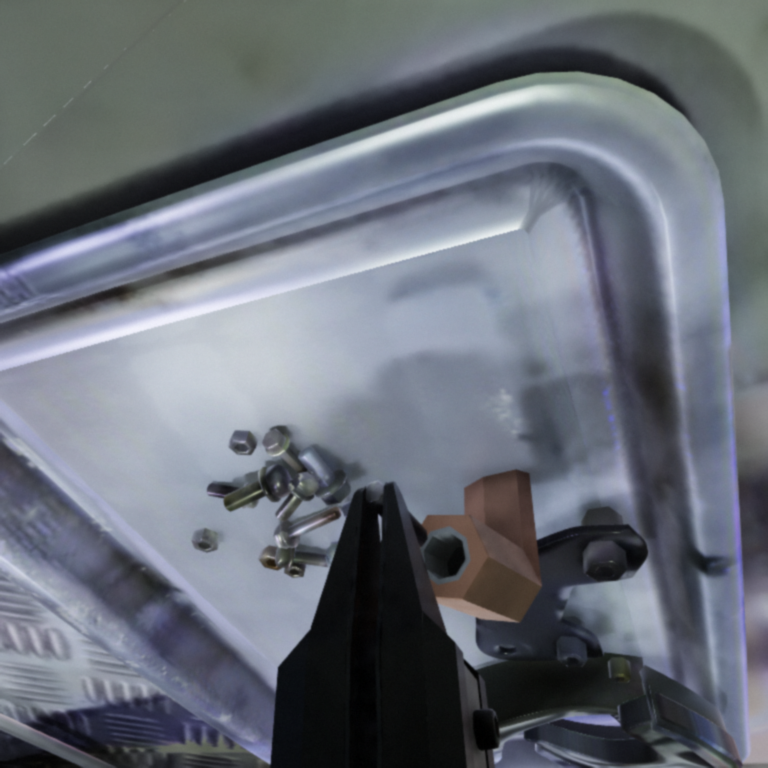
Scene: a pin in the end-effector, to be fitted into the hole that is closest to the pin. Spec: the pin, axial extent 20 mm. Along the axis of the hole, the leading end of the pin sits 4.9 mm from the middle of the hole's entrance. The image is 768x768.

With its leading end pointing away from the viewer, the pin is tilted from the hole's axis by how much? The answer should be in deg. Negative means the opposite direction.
-5
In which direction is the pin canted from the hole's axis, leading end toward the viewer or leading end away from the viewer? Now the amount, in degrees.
5° toward
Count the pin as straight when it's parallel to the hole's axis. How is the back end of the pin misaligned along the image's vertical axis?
Tilted up
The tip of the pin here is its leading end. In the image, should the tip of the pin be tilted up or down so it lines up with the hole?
up
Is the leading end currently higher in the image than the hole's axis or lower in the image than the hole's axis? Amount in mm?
0.7 mm higher
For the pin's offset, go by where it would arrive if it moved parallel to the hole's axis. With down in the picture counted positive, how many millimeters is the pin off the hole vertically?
-0.7 mm
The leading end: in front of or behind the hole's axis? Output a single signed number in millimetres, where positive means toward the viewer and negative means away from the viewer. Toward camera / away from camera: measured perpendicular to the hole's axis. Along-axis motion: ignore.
-4.5
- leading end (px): x=417, y=537
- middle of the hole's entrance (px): x=444, y=555
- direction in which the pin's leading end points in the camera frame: [0.45, 0.60, 0.66]
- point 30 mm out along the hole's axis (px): x=370, y=518
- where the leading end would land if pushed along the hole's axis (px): x=428, y=543
